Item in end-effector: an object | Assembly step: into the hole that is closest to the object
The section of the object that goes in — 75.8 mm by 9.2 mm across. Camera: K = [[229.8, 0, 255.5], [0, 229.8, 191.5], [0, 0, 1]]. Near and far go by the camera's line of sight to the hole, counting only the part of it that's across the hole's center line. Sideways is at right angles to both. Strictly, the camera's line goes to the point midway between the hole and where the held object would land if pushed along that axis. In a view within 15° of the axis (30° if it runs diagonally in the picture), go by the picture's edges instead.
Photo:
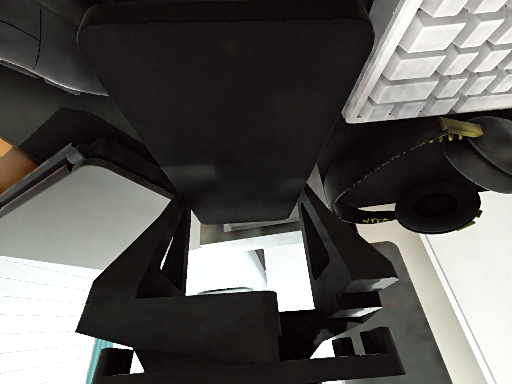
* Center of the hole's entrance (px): [266, 218]
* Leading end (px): [245, 218]
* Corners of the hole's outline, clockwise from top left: [223, 217], [310, 203], [313, 218], [223, 232]
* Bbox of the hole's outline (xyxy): [223, 203, 313, 232]
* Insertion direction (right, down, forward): [0.19, 0.48, 0.86]
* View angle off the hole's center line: 24 degrees
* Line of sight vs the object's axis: 18 degrees
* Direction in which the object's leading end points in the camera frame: [-0.02, 0.41, 0.91]
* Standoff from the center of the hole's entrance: 8.1 mm
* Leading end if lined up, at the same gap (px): [265, 214]
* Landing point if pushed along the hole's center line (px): [247, 221]
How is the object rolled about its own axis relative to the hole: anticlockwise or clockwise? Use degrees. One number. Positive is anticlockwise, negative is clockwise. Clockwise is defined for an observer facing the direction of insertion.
-1
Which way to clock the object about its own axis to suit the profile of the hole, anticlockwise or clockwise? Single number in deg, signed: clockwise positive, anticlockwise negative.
-1
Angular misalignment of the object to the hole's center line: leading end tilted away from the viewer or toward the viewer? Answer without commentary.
Away
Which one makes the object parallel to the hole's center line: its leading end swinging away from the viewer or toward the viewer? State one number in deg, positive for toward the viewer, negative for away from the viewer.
10
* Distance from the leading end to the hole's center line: 18.1 mm
